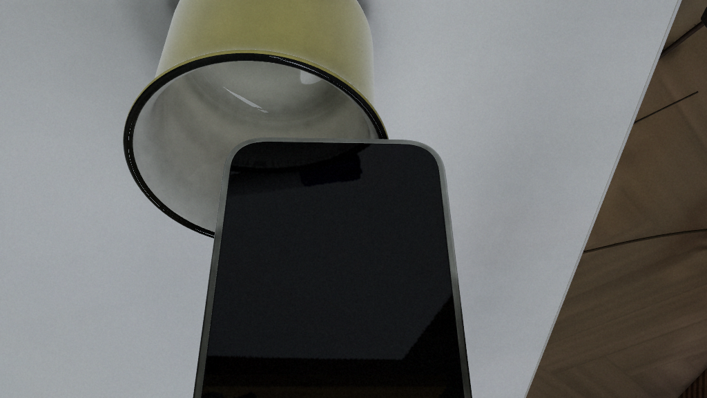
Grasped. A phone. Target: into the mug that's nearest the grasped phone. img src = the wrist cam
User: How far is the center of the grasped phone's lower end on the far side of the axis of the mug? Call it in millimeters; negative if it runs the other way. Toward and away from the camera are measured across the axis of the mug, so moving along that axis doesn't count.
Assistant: -14.4
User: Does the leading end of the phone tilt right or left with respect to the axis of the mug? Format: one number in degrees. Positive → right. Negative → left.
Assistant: -1
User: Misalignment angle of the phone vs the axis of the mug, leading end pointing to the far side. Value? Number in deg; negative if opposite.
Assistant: -8
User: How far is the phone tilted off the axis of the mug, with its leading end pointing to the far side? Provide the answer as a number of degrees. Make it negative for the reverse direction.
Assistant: -8
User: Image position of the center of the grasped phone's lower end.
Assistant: [335, 144]
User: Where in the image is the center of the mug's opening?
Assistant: [258, 165]
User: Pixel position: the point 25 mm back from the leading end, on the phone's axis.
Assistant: [334, 203]
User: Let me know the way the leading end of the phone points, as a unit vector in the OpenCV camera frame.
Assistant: [-0.01, -0.82, 0.57]
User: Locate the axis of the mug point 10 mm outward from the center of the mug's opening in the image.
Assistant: [256, 185]
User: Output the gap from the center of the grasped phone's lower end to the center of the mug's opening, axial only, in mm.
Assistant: 1.6
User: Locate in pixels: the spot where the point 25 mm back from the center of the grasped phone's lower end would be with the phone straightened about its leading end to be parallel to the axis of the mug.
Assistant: [335, 197]
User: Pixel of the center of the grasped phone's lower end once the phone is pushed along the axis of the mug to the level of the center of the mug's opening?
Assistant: [335, 141]
